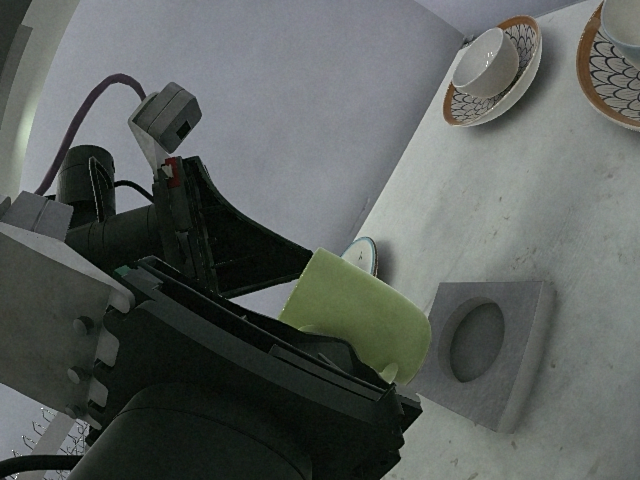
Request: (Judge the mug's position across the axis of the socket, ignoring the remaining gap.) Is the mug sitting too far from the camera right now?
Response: Yes
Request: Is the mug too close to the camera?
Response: No.
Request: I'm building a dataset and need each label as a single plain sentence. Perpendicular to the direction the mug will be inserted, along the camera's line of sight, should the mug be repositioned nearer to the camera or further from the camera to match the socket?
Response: It should be repositioned nearer to the camera.
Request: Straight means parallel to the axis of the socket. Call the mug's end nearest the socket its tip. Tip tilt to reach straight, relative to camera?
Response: 14.6° away from the camera.
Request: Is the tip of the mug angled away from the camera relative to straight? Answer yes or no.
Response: no
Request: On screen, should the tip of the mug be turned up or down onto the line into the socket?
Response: up
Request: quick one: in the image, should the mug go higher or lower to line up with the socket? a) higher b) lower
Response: a
